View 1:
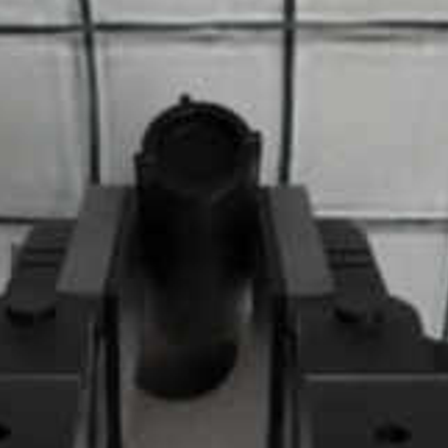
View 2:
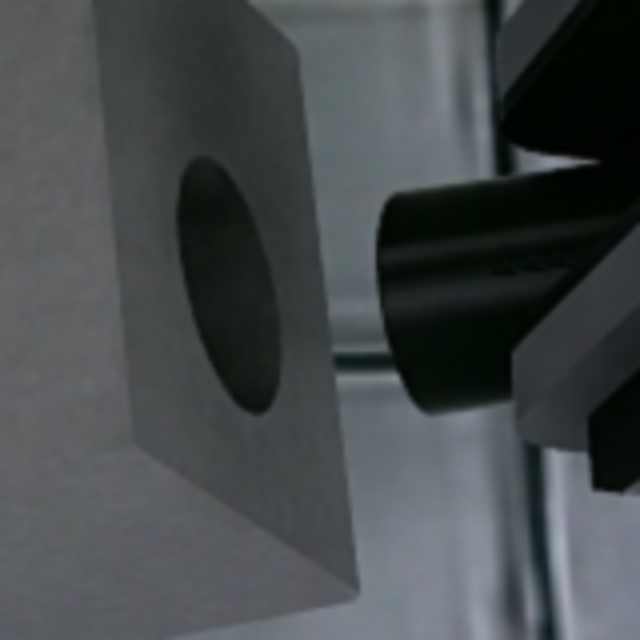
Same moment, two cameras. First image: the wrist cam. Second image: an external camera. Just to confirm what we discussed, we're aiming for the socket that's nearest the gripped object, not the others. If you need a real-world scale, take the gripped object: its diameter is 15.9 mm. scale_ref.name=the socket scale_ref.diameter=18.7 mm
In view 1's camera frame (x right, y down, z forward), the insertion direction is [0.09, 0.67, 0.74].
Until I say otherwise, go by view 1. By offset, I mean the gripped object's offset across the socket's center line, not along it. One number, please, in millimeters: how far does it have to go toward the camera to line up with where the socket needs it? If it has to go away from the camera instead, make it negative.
+1.3 mm
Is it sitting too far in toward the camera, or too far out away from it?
Too far out away from it
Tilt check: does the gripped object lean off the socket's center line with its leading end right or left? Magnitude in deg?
left, 4°
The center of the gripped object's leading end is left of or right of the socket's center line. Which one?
right
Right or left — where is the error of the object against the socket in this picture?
Right
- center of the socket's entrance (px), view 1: [178, 345]
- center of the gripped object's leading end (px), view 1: [197, 300]
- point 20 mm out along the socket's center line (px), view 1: [167, 291]
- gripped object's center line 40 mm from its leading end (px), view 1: [198, 155]
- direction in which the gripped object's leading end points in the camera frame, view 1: [0.02, 0.68, 0.73]
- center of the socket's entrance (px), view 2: [230, 284]
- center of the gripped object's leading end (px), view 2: [413, 304]
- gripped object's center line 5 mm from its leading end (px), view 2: [482, 293]
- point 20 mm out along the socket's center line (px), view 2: [499, 221]
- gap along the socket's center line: 12.6 mm
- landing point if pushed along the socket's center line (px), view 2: [245, 343]
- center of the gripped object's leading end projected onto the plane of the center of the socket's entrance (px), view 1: [203, 333]
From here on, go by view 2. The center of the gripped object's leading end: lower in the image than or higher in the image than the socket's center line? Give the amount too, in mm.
lower, 4.2 mm
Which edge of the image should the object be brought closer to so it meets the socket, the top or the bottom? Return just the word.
top
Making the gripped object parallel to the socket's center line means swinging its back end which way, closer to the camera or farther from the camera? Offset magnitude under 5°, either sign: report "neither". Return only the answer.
neither
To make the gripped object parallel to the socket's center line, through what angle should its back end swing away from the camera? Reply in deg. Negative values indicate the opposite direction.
1
